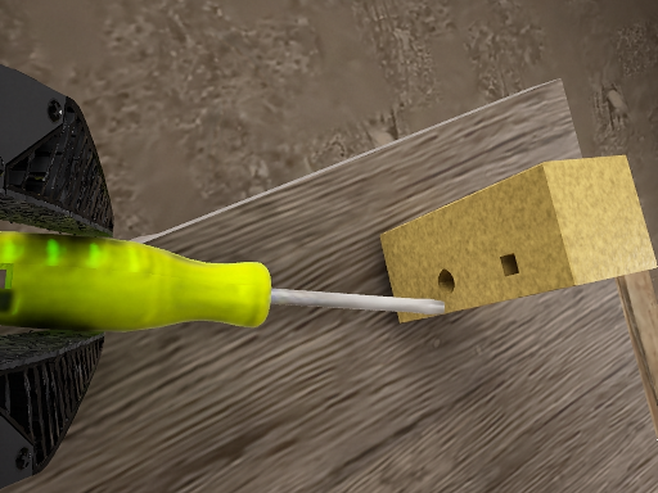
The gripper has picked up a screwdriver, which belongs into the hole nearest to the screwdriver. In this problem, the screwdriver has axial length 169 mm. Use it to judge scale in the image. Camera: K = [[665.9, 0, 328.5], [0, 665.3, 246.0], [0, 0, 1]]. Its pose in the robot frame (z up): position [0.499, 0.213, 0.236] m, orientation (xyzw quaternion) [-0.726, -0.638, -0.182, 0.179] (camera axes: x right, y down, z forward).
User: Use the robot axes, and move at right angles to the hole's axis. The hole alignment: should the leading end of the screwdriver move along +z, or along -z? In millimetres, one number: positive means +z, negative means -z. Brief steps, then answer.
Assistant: Move toward the bottom of the picture ≈ -9.0 mm, along [0.99, 0.00, 0.16]
Move to the far side ≈ -4.0 mm, along [0.16, 0.00, -0.99]
z: -9.0 × 0.16 + -4.0 × -0.99 = 2.5 mm
Final answer: 2.5
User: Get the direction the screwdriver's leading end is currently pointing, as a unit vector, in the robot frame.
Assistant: [0.22, 0.98, 0.01]
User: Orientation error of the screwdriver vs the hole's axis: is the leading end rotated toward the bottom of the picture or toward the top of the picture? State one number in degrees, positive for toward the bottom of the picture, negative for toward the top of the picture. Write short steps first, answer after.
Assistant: Leading end at (443, 307)
50 mm back along its center line: (328, 299)
If it were straight, that would be at (329, 332)
The difference has a component of 31.9 px toward the top of the picture
At about 2.95 px/mm, that's 31.9 / 2.95 = 10.8 mm
Its tail end leans asin(10.8 / 50) = 12° that way, so its leading end points toward the bottom of the picture
Final answer: 12
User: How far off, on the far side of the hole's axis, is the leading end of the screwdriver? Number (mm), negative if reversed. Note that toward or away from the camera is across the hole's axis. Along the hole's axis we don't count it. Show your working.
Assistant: Leading end at (443, 307), hole at (446, 282)
Gap along the axis ≈ 0.5 mm
Pushed straight in, it lands at (444, 307)
Its miss has a component of 6.7 px to the far side
Scale that way ≈ 1.68 px/mm
Offset = 6.7 / 1.68 = 4.0 mm
Final answer: 4.0
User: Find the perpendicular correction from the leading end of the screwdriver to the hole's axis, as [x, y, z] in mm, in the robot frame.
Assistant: [-9.5, 0.0, 2.5]
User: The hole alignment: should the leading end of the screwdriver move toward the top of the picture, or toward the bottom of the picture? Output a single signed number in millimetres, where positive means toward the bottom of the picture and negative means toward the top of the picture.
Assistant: -9.0
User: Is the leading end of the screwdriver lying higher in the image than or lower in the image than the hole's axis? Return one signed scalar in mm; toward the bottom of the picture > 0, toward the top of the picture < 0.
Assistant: 9.0
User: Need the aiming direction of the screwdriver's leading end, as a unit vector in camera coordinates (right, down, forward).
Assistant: [0.87, 0.10, 0.48]
